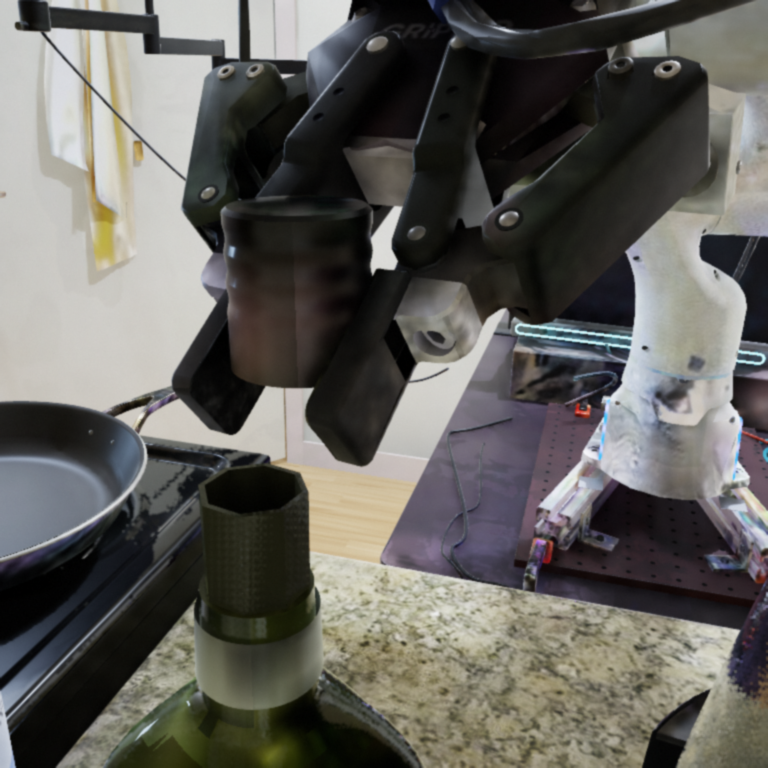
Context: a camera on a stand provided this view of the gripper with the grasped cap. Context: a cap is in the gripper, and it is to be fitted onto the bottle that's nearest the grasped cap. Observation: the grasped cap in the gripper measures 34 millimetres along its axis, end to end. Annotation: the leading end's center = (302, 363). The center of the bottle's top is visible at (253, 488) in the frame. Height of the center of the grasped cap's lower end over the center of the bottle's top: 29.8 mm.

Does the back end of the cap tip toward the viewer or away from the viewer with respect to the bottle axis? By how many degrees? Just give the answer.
1.0 deg away
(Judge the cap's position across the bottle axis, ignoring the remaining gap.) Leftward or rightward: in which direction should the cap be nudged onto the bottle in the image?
Leftward
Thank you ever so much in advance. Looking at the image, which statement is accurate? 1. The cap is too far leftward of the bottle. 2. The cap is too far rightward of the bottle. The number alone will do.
2
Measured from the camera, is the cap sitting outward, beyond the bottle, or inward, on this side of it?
Outward
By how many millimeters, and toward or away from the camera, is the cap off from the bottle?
1 mm away from the camera.
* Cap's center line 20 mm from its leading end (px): (299, 273)
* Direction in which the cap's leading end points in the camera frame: [0.00, 0.94, 0.35]
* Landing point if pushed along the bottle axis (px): (304, 483)
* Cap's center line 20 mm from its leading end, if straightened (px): (301, 273)
